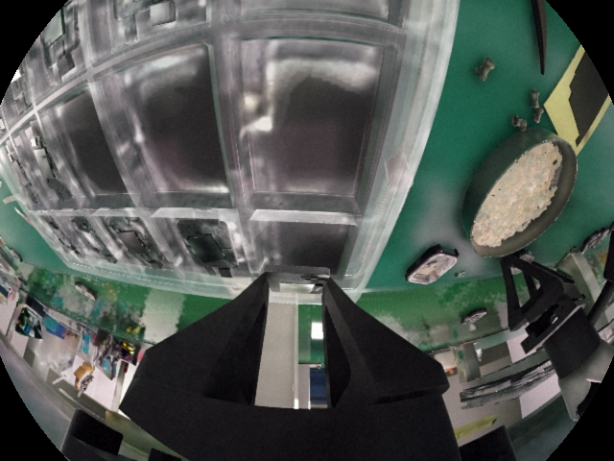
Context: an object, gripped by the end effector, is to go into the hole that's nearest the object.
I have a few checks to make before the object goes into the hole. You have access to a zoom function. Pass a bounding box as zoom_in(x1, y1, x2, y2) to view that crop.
zoom_in(170, 130, 410, 370)
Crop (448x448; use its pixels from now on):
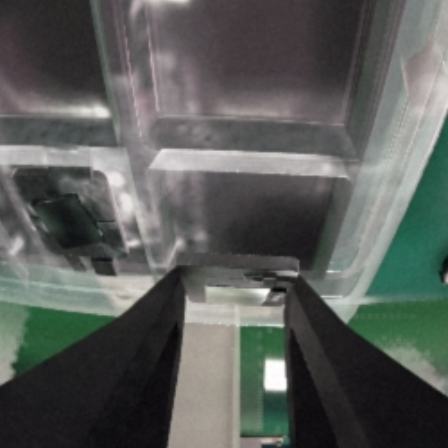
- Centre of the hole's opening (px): [246, 256]
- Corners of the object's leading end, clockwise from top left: [173, 250], [300, 256], [283, 297], [190, 292]
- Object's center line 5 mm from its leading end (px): [235, 295]
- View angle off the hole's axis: 56°
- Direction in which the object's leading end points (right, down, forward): [0.03, -0.88, 0.48]
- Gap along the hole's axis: 5.7 mm
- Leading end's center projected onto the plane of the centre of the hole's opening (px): [237, 260]
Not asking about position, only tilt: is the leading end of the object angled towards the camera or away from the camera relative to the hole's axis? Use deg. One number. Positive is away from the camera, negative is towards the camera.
-14
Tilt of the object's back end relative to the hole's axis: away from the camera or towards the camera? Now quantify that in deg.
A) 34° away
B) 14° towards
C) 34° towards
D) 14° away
D
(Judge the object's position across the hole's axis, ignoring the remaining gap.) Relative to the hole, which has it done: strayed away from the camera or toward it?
away
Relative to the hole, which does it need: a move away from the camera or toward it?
toward
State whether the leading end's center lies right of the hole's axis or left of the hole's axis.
Left
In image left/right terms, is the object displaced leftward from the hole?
Yes
